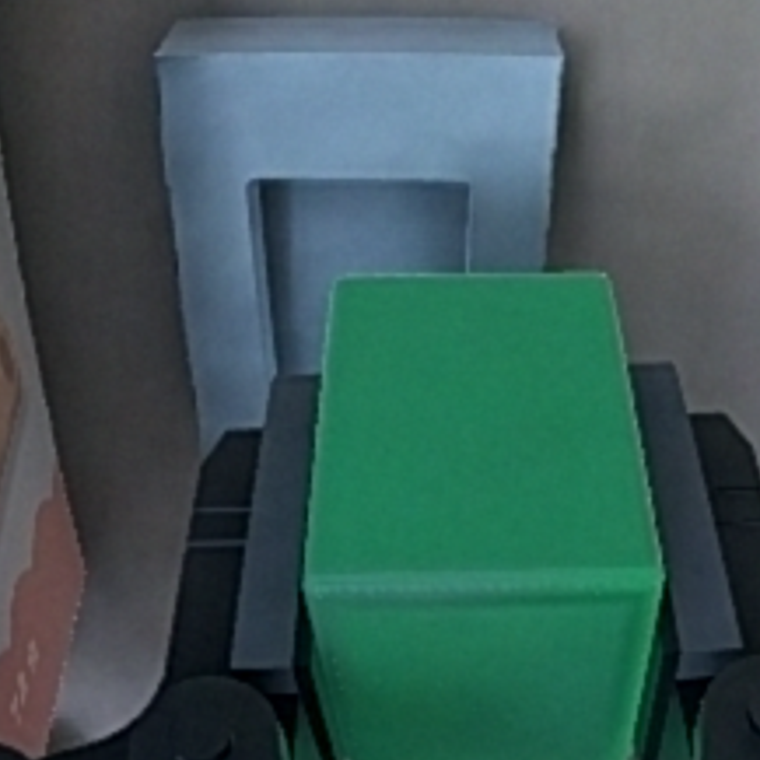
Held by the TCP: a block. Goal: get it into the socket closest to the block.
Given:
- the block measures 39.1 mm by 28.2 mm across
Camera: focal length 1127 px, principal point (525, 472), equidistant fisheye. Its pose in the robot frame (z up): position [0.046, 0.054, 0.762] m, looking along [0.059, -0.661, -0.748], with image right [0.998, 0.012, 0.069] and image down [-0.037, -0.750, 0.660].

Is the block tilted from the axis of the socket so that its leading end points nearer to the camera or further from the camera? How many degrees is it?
Nearer, 6°
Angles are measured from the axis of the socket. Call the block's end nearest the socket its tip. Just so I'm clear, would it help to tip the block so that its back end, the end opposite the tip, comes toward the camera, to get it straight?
Yes
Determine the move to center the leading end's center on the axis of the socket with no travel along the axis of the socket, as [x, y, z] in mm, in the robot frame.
[-14.6, -6.5, 0.0]
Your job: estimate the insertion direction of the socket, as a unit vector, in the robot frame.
[0.00, 0.00, -1.00]
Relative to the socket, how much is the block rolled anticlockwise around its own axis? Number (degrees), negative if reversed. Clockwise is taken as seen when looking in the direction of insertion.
3
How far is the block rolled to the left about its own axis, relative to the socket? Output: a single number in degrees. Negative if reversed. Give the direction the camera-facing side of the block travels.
3
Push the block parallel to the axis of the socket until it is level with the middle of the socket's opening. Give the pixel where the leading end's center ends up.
(465, 264)
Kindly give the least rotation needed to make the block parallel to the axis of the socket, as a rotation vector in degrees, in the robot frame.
[-6, 0, 0]
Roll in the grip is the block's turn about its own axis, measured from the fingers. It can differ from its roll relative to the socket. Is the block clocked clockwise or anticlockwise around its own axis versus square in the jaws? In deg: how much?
Clockwise, 1°
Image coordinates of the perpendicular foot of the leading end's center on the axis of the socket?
(348, 456)
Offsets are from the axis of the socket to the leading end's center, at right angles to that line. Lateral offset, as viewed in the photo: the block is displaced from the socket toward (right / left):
Right
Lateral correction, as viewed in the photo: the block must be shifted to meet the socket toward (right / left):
Left
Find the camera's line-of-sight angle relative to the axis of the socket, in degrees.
33°
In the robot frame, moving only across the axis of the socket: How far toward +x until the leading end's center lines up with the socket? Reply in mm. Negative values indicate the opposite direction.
-15
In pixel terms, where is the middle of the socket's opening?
(360, 308)
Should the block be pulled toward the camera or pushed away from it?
pushed
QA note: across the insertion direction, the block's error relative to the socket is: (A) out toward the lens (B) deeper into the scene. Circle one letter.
A
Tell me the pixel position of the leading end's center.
(472, 407)
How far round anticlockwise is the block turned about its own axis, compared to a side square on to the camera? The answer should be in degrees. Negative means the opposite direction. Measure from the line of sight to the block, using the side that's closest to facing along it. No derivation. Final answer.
-1
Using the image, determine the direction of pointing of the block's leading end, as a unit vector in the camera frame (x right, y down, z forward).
[-0.06, -0.73, 0.68]
